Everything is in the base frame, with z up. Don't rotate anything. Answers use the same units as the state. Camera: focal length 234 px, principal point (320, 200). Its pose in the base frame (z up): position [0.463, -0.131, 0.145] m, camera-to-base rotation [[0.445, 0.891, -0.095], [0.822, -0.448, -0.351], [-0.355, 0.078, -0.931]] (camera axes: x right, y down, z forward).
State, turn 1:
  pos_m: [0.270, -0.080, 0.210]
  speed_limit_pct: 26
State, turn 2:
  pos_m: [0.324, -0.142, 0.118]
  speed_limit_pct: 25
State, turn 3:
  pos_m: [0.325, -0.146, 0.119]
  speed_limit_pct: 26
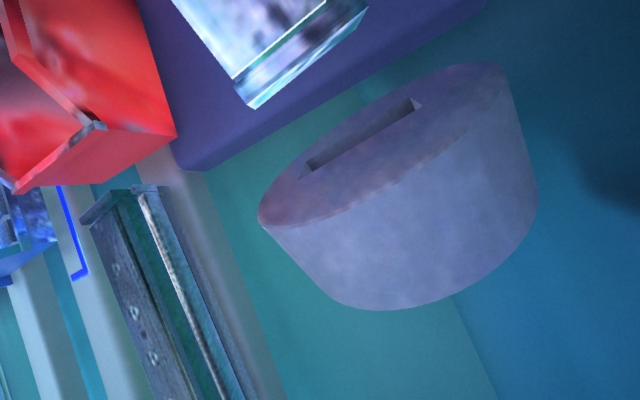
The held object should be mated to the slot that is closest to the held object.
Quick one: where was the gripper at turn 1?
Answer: [0.270, -0.080, 0.210]
